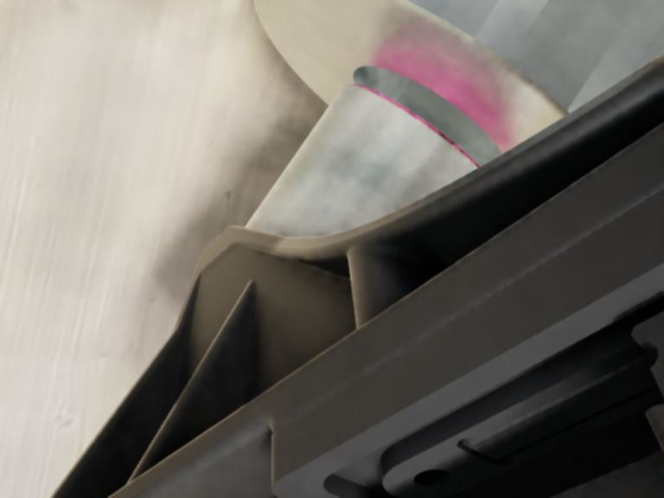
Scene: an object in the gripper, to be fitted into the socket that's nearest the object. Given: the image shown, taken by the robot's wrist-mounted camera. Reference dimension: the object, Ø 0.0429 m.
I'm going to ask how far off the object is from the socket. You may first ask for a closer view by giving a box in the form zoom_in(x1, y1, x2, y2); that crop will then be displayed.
zoom_in(310, 0, 570, 260)
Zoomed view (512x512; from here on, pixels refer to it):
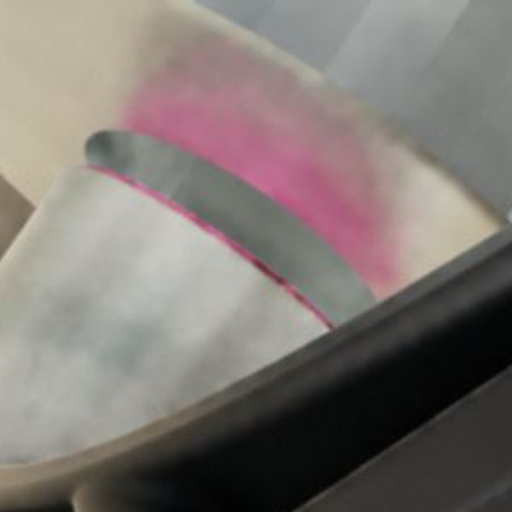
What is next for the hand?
Tilt the object's rear end 6 degrees toward the viewer, pivoting on its leading end. Move the object 4 mm away from the viewer. Then push it straight in.
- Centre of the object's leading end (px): (213, 265)
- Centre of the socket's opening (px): (229, 242)
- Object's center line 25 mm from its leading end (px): (94, 432)
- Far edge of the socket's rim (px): (204, 280)
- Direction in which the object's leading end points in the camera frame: [0.58, -0.81, -0.06]
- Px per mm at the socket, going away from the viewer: 2.4
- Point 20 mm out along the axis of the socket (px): (141, 374)
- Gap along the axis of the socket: 5 mm
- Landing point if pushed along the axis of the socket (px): (234, 235)
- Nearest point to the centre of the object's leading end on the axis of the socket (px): (209, 272)
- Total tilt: 6 degrees
